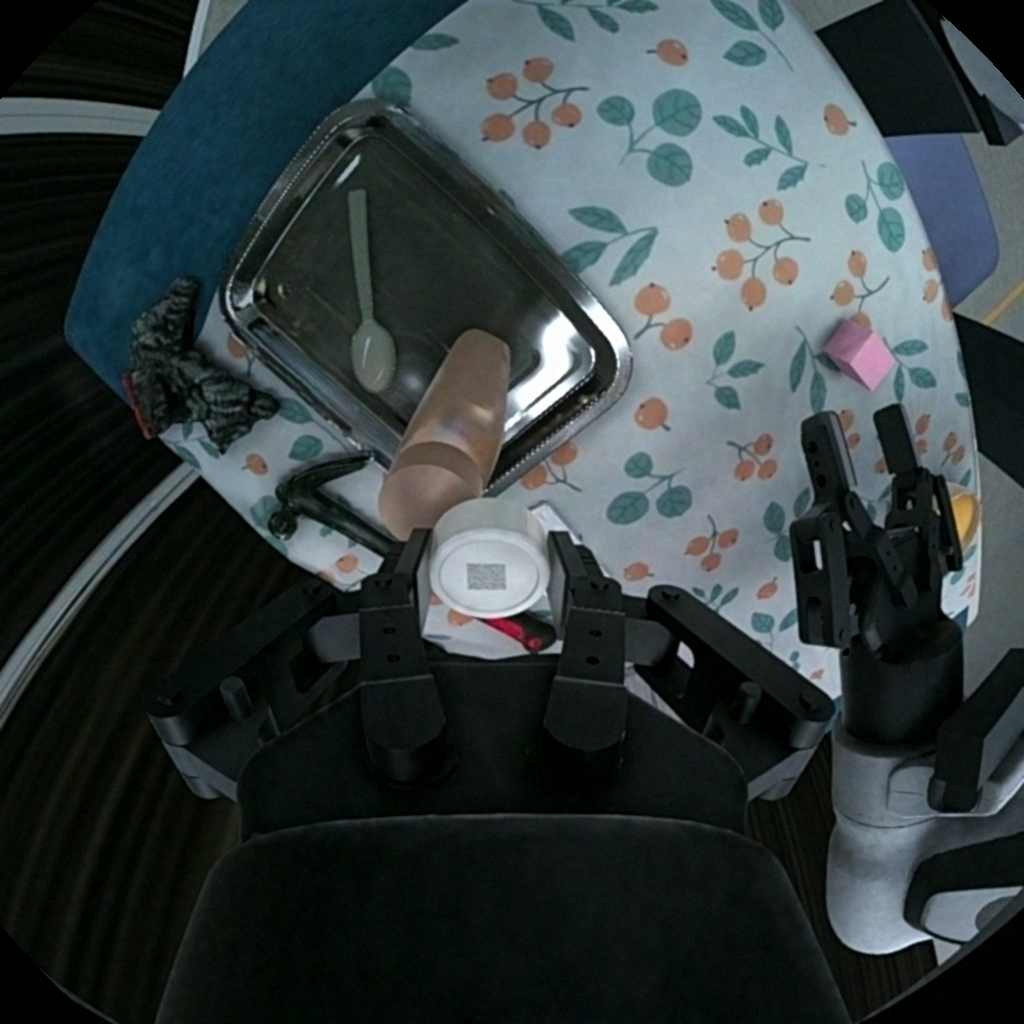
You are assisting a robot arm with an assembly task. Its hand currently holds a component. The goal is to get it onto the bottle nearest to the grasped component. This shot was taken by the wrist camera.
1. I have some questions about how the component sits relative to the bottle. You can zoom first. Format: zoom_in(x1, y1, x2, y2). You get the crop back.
zoom_in(310, 390, 640, 720)
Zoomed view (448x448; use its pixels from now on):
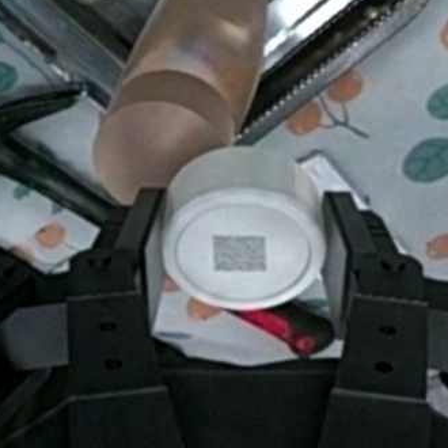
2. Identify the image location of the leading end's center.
(243, 210)
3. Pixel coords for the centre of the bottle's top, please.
(159, 163)
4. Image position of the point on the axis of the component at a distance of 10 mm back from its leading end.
(243, 235)
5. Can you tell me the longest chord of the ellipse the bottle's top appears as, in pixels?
140
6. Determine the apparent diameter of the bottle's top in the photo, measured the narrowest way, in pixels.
114
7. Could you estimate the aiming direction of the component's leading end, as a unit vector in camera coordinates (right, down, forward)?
[-0.04, -0.58, 0.81]
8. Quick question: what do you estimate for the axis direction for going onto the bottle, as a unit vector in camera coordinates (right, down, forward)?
[0.01, -0.56, 0.83]
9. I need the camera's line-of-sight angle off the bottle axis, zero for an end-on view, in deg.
36
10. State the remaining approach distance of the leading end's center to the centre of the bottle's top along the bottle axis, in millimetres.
4 mm
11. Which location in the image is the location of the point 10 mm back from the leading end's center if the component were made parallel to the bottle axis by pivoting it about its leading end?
(240, 234)
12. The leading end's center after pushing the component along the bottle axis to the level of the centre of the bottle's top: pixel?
(243, 201)
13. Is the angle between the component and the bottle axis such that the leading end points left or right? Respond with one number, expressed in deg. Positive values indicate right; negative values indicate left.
-3
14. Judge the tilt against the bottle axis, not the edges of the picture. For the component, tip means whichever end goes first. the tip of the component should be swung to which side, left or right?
right
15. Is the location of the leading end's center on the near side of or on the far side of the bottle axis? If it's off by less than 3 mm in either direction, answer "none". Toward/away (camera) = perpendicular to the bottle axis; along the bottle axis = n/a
far side
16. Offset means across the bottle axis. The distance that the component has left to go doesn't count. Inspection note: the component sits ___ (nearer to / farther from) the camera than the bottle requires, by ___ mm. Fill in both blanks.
Farther from, 7 mm
